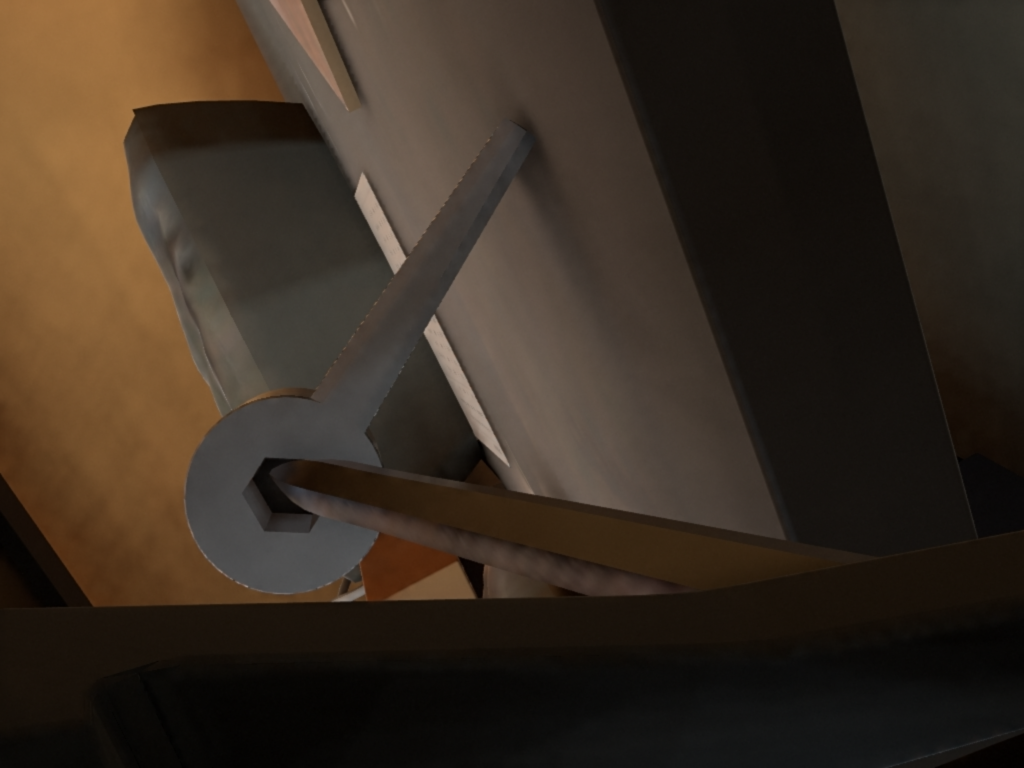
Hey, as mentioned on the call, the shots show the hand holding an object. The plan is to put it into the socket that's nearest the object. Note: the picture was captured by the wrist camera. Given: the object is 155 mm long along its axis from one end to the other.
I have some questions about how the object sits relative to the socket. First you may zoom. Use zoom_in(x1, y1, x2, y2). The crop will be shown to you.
zoom_in(170, 360, 390, 580)
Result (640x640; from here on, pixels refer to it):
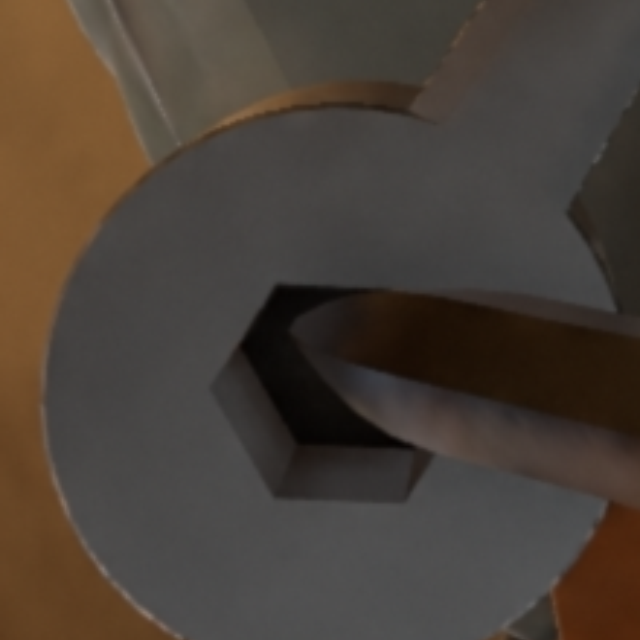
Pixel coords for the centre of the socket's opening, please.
(340, 394)
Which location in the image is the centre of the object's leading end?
(303, 330)
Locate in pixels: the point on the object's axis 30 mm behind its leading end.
(534, 385)
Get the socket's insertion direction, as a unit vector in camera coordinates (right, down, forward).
[-0.15, -0.04, 0.99]
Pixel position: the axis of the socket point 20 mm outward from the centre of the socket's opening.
(319, 448)
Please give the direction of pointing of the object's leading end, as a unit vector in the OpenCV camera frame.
[-0.53, -0.01, 0.84]
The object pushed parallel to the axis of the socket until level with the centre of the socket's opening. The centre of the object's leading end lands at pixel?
(316, 305)
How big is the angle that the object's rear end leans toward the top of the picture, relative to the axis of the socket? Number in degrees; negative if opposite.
1
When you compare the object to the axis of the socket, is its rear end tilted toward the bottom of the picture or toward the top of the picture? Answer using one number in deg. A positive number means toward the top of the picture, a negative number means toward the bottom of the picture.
1
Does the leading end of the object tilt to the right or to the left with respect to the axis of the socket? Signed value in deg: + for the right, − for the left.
-24
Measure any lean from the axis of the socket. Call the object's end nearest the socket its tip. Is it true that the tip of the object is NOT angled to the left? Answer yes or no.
no
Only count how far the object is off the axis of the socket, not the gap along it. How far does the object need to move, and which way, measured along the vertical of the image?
5.2 mm toward the bottom
